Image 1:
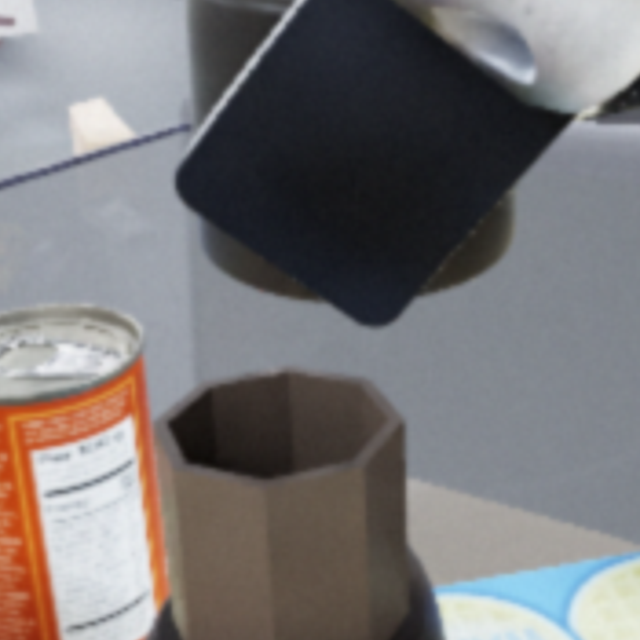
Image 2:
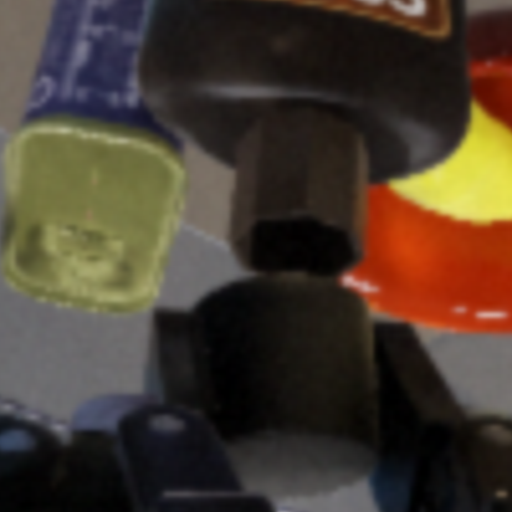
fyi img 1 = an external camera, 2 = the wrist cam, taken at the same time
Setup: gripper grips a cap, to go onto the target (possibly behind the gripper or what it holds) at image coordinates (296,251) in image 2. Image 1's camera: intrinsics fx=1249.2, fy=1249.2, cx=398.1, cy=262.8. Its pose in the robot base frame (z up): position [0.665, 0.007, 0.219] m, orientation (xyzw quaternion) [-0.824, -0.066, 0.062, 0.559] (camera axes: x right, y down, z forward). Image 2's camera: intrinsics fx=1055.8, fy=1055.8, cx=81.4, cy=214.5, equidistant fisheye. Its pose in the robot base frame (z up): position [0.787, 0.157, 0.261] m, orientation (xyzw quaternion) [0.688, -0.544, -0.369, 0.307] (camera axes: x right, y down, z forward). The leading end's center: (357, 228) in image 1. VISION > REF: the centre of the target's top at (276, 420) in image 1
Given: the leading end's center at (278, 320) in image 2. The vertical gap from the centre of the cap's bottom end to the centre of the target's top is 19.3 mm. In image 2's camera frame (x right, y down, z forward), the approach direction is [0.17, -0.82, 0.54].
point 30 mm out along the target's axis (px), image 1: (255, 131)
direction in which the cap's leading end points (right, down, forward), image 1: [0.01, 0.88, 0.47]
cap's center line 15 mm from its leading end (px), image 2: (281, 403)
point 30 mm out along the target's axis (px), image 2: (283, 403)
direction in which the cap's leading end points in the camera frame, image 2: [0.06, -0.82, 0.57]
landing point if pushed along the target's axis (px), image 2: (286, 222)
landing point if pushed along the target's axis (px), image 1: (365, 405)

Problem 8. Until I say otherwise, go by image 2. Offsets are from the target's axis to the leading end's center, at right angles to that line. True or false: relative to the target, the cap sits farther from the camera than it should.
False

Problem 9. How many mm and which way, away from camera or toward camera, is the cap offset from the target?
9.0 mm toward the camera.

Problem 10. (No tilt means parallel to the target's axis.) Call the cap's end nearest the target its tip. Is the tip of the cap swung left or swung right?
It's swung left.

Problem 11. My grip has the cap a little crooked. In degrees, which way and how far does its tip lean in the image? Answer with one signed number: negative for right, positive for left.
7°
